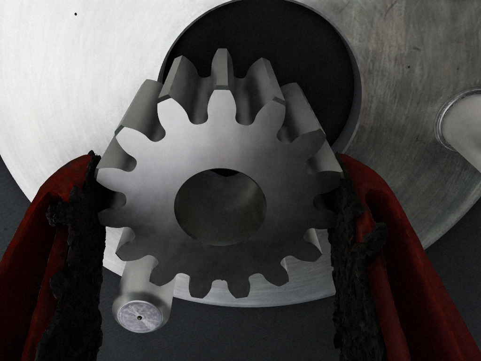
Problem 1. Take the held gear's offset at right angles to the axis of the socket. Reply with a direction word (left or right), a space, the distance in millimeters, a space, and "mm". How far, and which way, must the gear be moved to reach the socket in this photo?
right 9.7 mm
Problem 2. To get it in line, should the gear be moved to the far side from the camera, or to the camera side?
To the camera side, 2.7 mm.
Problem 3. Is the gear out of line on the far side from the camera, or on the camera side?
On the far side from the camera, 2.7 mm.
